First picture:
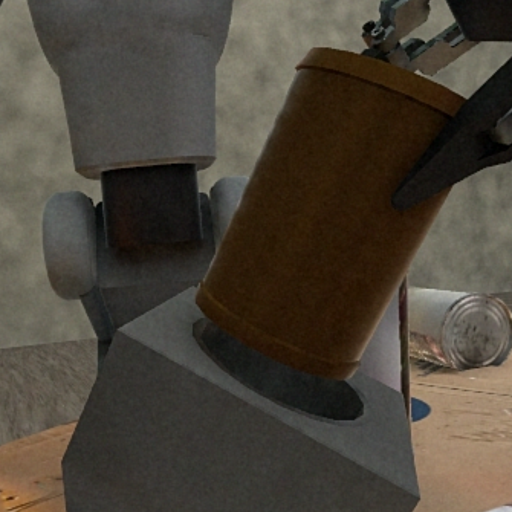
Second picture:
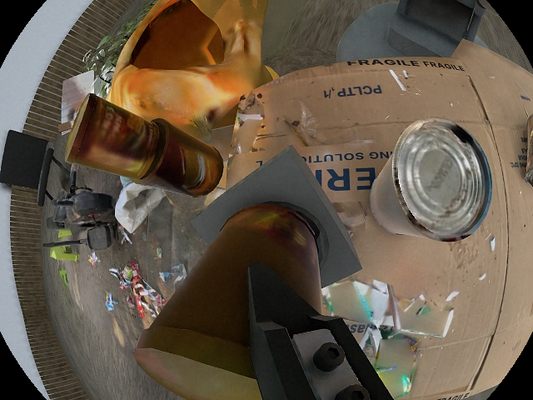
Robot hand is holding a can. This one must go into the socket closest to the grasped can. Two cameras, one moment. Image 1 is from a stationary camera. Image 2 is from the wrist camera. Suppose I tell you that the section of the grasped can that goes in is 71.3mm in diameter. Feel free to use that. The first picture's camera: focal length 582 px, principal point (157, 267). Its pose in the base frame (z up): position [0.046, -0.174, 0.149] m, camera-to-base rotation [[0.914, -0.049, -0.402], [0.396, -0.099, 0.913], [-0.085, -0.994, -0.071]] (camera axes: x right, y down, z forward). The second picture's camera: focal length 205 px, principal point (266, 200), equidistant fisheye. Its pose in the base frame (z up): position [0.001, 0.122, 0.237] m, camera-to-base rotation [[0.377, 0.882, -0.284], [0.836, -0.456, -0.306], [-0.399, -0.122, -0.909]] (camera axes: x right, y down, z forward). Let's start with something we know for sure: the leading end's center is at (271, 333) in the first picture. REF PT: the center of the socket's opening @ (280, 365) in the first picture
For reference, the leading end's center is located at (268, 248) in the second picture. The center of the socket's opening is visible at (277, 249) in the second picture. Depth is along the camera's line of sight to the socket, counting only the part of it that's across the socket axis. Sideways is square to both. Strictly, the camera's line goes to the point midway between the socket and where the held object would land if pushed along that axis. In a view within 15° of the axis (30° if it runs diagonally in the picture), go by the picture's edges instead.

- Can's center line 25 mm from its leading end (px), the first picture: (298, 280)
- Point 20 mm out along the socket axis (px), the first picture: (302, 324)
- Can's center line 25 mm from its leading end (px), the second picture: (262, 269)
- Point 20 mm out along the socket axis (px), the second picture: (274, 264)
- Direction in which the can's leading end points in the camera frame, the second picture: [0.15, -0.32, 0.94]
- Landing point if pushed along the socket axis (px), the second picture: (270, 240)
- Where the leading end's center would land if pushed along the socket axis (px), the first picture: (260, 355)

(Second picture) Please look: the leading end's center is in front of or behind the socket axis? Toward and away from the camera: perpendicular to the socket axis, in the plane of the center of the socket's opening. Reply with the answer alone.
In front

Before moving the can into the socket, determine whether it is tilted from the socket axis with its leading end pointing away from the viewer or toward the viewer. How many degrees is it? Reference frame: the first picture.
1 degree toward
